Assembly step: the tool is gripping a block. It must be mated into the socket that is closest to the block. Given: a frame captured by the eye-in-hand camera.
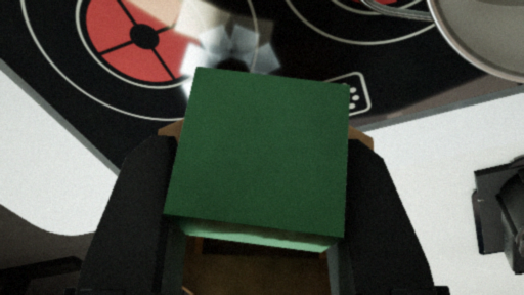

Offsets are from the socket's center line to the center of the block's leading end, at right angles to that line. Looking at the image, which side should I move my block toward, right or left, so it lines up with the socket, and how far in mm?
Right, 0.9 mm
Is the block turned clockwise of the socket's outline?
Yes.
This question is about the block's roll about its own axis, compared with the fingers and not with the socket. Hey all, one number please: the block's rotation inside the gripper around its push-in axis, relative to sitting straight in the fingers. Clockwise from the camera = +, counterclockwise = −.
8°
